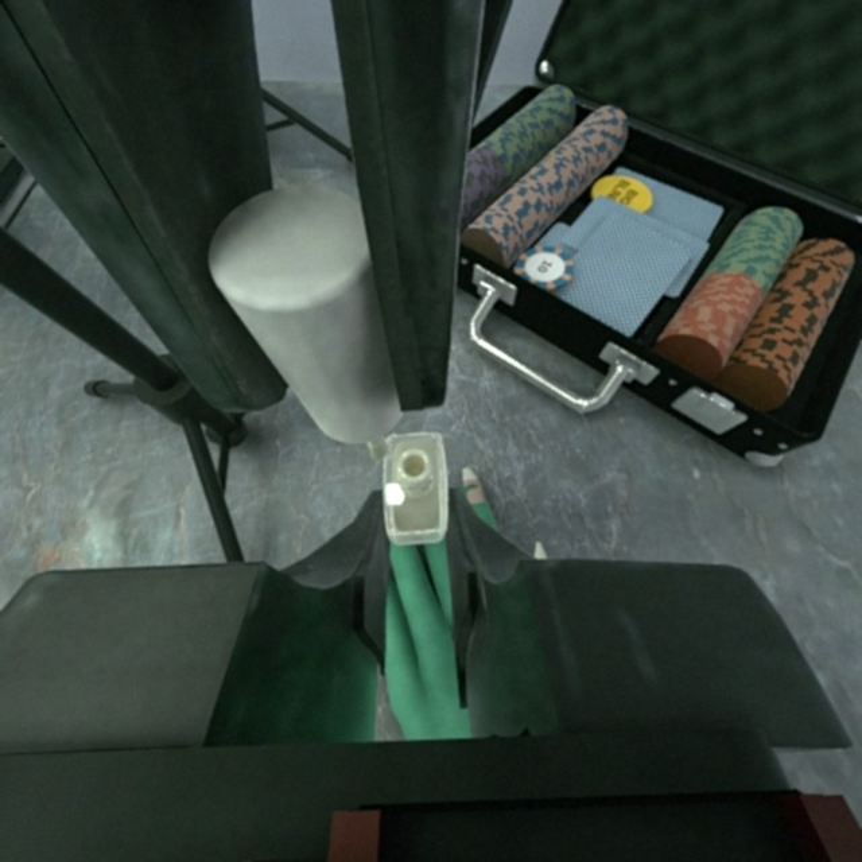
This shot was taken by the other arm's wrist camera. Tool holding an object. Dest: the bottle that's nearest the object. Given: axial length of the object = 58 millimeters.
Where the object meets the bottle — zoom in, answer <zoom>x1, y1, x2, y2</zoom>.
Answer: <zoom>280, 340, 470, 530</zoom>
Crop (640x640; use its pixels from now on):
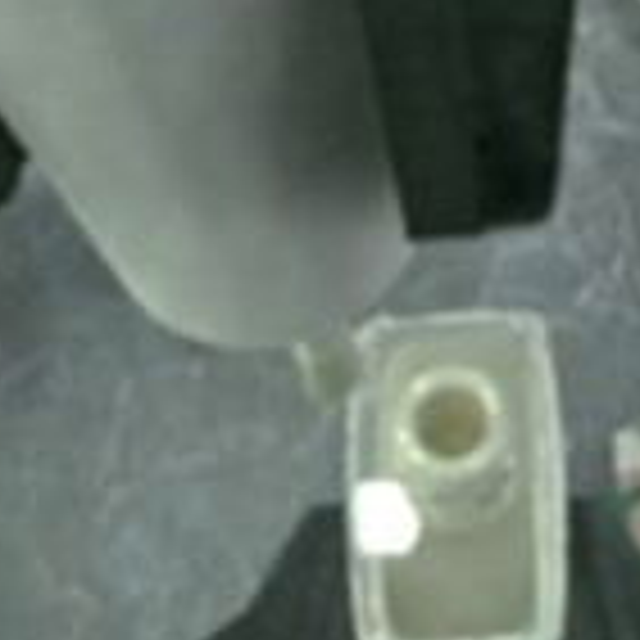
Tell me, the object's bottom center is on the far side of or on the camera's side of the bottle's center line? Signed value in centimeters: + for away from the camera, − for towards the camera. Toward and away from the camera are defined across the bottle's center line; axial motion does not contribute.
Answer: -0.46
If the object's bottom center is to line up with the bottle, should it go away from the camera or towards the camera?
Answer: Away
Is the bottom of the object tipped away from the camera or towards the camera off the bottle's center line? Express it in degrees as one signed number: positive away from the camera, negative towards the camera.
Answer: 0
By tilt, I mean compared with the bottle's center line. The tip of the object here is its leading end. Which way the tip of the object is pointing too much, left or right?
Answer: It points too much to the right.
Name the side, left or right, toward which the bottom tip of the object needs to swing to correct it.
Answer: left
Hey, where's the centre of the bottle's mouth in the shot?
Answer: (452, 422)
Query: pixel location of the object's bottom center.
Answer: (343, 388)
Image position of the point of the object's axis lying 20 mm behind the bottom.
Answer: (292, 264)
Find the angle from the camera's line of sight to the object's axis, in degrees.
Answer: 21
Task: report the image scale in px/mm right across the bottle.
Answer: 11.2
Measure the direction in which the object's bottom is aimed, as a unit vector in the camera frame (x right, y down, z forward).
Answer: [0.02, 0.39, 0.92]
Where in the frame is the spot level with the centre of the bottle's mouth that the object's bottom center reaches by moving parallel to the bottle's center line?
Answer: (377, 489)
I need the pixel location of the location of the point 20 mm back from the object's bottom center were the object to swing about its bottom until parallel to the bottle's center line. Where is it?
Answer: (302, 264)
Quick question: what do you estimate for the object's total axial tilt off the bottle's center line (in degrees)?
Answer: 2
